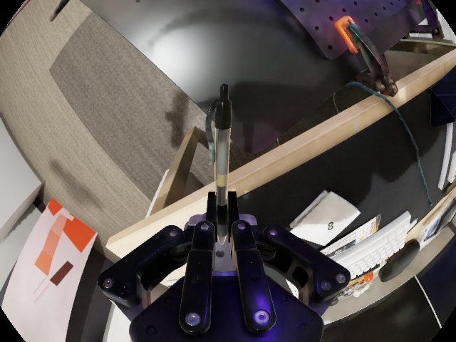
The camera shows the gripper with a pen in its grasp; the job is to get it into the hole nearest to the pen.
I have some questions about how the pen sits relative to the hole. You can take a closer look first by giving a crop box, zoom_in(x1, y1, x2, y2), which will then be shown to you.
zoom_in(190, 200, 290, 300)
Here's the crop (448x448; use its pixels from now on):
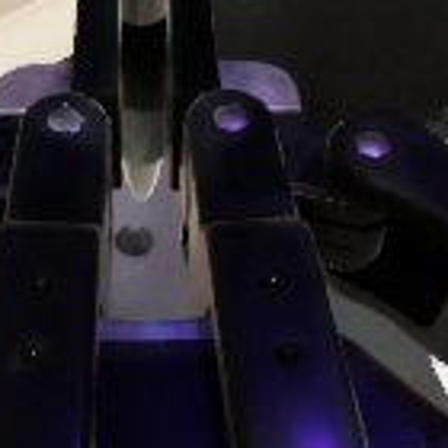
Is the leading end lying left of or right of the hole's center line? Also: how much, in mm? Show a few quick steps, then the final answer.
Leading end at (141, 194), hole at (134, 240)
Gap along the axis ≈ 22.1 mm
Pushed straight in, it lands at (142, 247)
Its miss has a component of 8.4 px right
Scale that way ≈ 4.12 px/mm
Offset = 8.4 / 4.12 = 2.0 mm
So: Right, 2.0 mm
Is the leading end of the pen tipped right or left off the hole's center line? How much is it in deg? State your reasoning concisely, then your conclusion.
Leading end at (141, 194)
50 mm back along its center line: (142, 29)
If it were straight, that would be at (137, 30)
The difference has a component of 4.8 px right
At about 5.5 px/mm, that's 4.8 / 5.5 = 0.9 mm
Its back end leans asin(0.9 / 50) = 1° that way, so its leading end points left
So: Left, 1°
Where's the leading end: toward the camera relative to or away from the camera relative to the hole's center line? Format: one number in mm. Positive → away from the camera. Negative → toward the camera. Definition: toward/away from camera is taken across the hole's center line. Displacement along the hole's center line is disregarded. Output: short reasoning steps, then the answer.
Leading end at (141, 194), hole at (134, 240)
Gap along the axis ≈ 22.1 mm
Pushed straight in, it lands at (142, 247)
Its miss has a component of 6.9 px toward the camera
Scale that way ≈ 3.34 px/mm
Offset = 6.9 / 3.34 = 2.1 mm
So: -2.1
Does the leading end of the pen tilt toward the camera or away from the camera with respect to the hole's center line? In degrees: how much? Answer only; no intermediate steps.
0°
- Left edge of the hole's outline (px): (114, 240)
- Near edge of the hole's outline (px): (134, 256)
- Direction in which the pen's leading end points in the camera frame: [-0.03, 0.86, 0.51]
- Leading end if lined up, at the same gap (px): (132, 187)
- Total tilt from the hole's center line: 1°
